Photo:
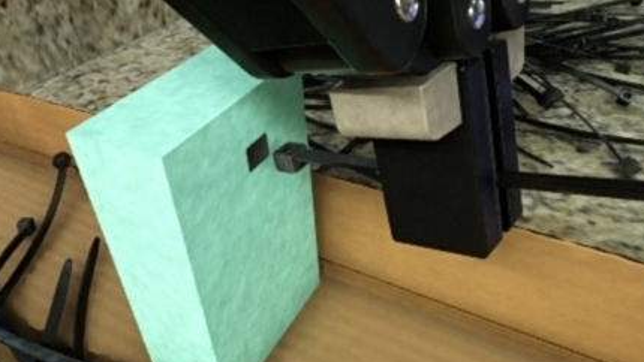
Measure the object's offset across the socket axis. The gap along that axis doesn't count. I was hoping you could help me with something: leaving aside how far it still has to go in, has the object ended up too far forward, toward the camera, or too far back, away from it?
forward
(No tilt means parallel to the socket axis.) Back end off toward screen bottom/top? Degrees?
Toward screen top, 4°
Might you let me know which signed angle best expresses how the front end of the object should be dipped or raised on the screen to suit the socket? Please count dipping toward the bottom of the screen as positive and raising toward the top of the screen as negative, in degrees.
-4°
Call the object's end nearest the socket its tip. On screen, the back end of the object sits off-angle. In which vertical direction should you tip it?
Down
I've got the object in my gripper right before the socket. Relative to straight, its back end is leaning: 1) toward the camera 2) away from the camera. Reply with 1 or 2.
1
